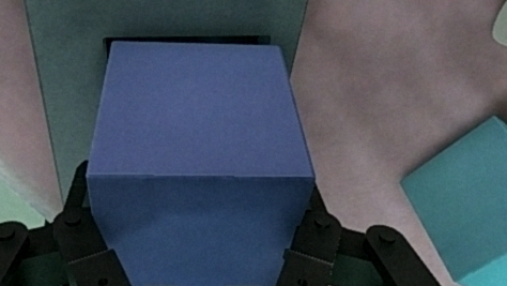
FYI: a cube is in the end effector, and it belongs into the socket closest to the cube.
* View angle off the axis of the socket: 42°

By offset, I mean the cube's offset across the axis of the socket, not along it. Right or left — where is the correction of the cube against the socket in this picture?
Left

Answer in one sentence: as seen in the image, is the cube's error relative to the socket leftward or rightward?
Its error is rightward.
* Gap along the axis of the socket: 3.5 mm

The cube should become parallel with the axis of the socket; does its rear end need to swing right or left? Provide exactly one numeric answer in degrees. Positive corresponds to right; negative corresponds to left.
5

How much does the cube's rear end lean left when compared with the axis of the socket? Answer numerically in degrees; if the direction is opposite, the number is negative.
5
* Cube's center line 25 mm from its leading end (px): (194, 150)
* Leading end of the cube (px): (192, 108)
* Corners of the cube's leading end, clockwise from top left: (111, 39), (280, 44), (257, 163), (120, 161)

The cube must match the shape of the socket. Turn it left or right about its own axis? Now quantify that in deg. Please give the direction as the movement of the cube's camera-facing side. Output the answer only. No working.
1° right
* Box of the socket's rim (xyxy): [102, 35, 271, 161]

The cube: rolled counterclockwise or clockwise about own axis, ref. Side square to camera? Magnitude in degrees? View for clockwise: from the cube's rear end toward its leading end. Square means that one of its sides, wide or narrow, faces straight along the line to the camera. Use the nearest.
4° clockwise
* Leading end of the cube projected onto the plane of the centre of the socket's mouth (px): (192, 103)
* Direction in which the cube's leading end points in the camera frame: [-0.03, -0.64, 0.76]
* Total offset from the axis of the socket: 3.3 mm
